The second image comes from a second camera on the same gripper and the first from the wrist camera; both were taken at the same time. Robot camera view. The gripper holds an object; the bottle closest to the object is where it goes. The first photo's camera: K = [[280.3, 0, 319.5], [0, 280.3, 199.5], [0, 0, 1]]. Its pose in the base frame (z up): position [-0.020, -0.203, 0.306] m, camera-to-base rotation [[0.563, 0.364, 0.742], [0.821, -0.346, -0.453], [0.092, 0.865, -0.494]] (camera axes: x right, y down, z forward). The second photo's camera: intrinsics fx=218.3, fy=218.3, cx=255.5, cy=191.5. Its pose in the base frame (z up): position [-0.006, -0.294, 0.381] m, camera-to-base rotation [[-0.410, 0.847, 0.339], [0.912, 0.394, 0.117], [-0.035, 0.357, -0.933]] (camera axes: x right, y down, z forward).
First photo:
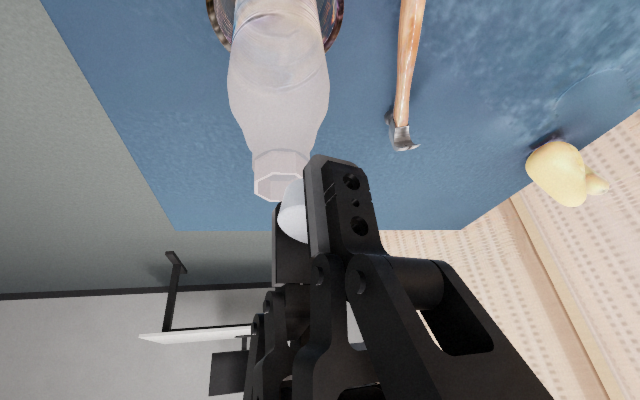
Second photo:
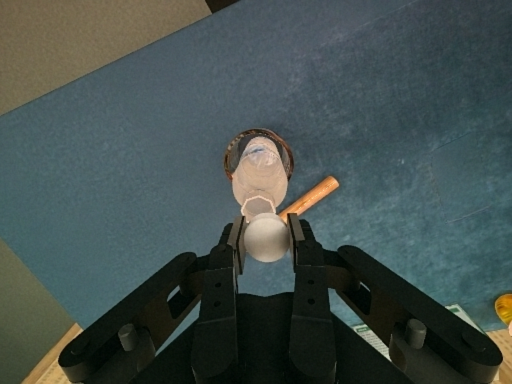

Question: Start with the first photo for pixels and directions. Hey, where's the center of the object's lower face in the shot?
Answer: [319, 200]
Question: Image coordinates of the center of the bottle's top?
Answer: [282, 188]
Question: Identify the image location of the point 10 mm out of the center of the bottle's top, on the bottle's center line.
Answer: [282, 209]
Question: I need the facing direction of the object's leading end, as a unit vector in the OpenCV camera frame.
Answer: [0.14, -0.80, 0.58]
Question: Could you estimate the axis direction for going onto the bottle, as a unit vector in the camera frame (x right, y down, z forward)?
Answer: [-0.09, -0.86, 0.49]
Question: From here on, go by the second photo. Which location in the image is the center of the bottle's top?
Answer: [258, 211]
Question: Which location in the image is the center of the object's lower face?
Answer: [267, 233]
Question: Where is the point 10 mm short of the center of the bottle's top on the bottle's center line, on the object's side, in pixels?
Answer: [257, 218]
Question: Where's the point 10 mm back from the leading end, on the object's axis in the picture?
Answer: [266, 238]
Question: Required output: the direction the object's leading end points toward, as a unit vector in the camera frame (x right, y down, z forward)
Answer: [0.06, -0.11, 0.99]
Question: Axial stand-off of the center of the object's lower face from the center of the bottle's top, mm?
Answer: 6.4 mm
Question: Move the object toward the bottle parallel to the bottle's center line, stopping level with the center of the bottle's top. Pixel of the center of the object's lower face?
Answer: [267, 229]
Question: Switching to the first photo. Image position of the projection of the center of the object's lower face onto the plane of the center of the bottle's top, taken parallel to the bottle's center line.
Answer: [318, 187]
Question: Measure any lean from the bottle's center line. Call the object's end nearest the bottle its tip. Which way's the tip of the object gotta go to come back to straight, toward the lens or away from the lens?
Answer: Toward
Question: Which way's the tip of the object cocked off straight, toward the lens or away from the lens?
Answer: Away
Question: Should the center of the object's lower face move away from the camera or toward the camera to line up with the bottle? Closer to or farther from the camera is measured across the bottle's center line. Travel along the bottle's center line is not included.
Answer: toward
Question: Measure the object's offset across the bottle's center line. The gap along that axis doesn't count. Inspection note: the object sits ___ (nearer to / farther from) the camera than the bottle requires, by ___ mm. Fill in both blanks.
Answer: Farther from, 1.4 mm
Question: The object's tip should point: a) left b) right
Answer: a
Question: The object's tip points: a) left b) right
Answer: b
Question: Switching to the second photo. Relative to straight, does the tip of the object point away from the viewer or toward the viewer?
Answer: away
